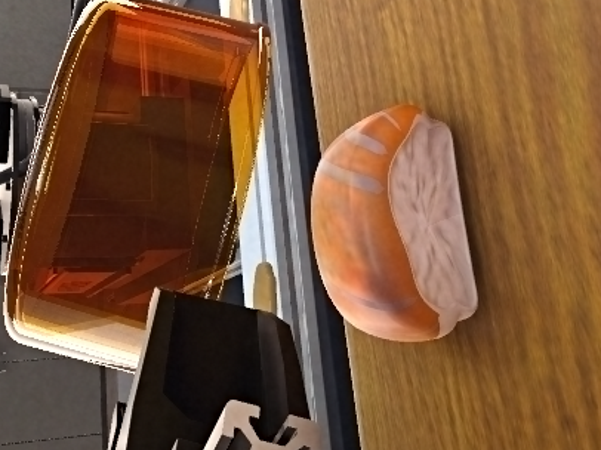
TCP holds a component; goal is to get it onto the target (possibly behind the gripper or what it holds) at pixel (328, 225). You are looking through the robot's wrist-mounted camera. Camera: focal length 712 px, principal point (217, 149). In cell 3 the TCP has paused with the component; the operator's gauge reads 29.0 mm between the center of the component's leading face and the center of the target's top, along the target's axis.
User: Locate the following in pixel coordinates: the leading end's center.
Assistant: (218, 201)
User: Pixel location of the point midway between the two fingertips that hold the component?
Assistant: (201, 371)
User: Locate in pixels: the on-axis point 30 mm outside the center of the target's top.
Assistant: (214, 227)
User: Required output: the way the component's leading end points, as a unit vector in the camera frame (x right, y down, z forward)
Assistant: [0.97, 0.25, 0.09]
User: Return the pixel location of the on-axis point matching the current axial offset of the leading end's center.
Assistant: (218, 227)
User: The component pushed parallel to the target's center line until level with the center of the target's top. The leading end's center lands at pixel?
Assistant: (328, 201)
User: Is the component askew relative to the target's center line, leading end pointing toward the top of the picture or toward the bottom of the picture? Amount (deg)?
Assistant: down, 14°
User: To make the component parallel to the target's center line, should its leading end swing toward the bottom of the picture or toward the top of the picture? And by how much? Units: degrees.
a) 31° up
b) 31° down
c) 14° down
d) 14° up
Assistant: d
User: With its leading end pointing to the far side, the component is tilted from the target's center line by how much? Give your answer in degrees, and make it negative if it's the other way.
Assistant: -13
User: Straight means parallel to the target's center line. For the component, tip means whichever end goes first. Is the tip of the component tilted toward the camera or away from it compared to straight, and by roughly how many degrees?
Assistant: Toward the camera, 13°
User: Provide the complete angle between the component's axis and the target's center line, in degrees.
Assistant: 19°
